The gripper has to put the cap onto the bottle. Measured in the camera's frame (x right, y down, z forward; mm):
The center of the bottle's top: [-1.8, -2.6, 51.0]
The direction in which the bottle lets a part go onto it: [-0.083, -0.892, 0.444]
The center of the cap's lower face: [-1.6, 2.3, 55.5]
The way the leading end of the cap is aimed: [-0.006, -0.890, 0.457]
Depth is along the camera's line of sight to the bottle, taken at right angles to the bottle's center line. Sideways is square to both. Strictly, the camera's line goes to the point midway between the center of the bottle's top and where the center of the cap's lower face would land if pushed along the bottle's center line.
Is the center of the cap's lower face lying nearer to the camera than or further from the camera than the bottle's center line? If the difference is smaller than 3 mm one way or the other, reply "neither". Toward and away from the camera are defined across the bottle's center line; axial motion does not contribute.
Further
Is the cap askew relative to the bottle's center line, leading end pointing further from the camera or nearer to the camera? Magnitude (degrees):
0.8° further
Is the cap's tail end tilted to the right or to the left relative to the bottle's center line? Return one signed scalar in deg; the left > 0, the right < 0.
4.4
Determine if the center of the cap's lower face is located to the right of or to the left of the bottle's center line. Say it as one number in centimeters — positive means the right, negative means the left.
0.00
